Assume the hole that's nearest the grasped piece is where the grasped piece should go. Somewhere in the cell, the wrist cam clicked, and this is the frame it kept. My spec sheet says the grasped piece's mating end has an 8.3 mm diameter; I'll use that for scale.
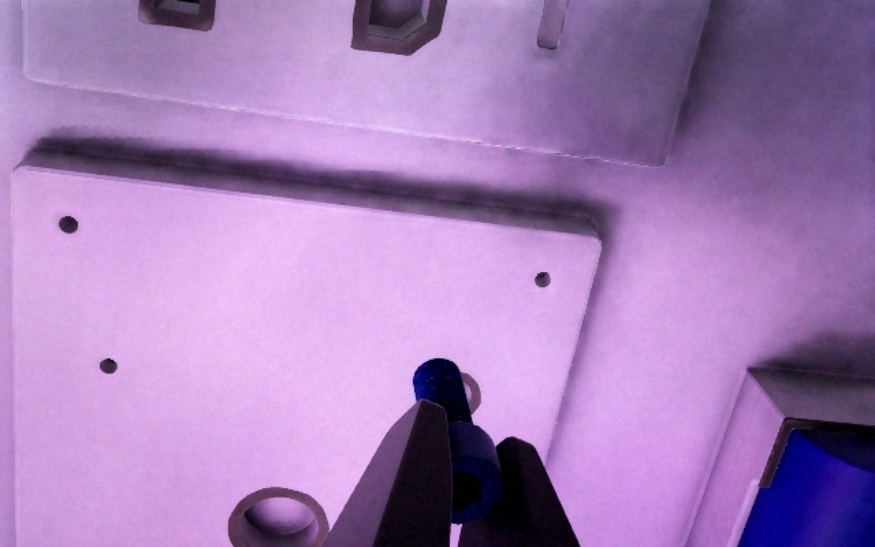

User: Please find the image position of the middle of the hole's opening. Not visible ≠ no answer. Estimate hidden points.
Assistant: (450, 397)

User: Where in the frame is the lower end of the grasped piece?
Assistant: (436, 376)

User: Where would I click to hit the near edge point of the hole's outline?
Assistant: (446, 379)

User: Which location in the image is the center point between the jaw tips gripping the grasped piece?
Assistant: (451, 434)

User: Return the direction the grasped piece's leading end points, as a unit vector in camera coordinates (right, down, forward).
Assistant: [-0.11, -0.47, 0.88]

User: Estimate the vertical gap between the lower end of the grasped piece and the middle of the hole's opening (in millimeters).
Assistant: 30.4

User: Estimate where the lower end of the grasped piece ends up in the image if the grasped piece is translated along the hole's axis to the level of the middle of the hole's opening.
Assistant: (420, 296)

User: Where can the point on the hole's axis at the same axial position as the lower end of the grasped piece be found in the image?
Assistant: (470, 488)

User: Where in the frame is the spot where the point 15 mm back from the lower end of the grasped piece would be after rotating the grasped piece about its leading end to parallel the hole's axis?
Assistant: (446, 426)

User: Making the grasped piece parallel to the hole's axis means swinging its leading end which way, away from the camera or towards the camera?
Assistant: away

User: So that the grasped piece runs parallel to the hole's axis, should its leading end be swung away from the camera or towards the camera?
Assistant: away

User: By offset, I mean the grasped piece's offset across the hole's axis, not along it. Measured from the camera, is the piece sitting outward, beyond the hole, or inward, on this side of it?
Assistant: Inward
